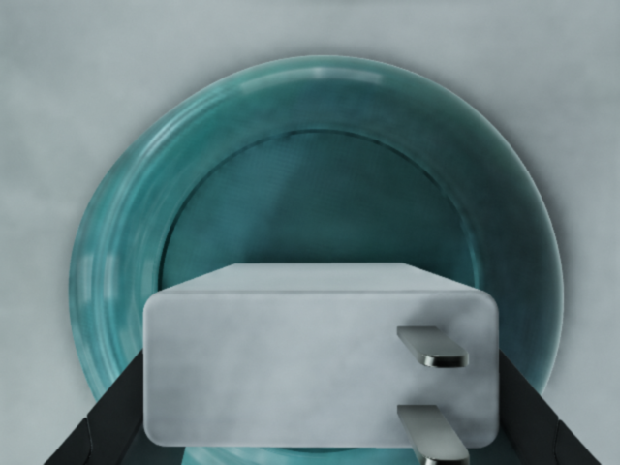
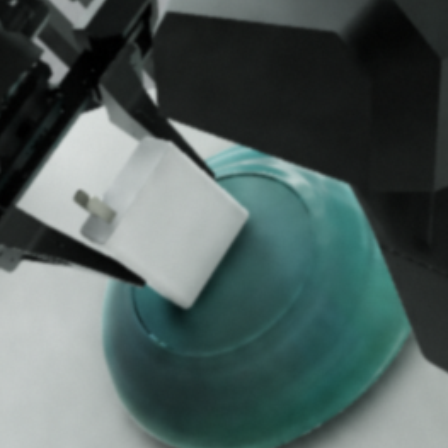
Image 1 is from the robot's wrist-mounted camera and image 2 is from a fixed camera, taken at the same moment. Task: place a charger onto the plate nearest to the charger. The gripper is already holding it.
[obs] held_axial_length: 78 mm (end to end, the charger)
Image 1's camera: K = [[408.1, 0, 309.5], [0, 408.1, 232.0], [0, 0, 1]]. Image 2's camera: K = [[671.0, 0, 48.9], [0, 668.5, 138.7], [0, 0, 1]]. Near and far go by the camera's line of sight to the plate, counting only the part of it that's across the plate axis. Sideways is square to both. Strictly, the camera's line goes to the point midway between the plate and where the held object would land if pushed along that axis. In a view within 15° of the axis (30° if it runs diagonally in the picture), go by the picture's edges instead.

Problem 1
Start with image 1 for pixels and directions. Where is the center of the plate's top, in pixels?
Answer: (319, 284)
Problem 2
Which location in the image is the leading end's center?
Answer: (318, 304)
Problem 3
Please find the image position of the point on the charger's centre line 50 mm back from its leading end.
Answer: (319, 349)
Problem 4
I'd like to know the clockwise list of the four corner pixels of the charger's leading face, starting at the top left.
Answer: (226, 263), (412, 262), (412, 345), (226, 345)
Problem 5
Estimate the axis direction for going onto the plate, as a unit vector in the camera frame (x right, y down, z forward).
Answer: [0.04, 0.10, 0.99]
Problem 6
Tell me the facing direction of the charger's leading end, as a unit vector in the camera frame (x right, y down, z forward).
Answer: [0.02, 0.00, 1.00]
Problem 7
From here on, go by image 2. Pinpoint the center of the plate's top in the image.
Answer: (214, 260)
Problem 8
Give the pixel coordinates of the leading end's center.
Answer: (204, 254)
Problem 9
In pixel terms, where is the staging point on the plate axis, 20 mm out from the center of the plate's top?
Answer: (192, 240)
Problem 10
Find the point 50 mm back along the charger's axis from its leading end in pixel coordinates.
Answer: (140, 201)
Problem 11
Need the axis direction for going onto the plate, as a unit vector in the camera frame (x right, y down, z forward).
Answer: [0.65, 0.58, 0.49]
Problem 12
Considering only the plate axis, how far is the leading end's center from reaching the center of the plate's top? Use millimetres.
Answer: 1.9 mm
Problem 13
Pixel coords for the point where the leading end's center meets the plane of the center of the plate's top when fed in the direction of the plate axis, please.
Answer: (206, 256)
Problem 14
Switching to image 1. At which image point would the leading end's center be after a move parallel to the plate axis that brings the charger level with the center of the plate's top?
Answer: (319, 303)
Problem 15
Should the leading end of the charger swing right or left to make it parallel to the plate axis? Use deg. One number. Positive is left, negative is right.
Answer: -1
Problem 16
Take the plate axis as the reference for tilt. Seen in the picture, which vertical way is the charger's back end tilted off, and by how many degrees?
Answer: Down, 5°
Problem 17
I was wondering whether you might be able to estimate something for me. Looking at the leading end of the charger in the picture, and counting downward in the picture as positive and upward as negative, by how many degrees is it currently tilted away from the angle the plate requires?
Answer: -5°
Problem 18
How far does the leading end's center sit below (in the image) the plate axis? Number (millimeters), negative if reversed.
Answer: 6.0
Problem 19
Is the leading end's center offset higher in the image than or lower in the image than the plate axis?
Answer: Lower
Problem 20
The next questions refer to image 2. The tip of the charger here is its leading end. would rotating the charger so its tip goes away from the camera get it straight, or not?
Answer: yes
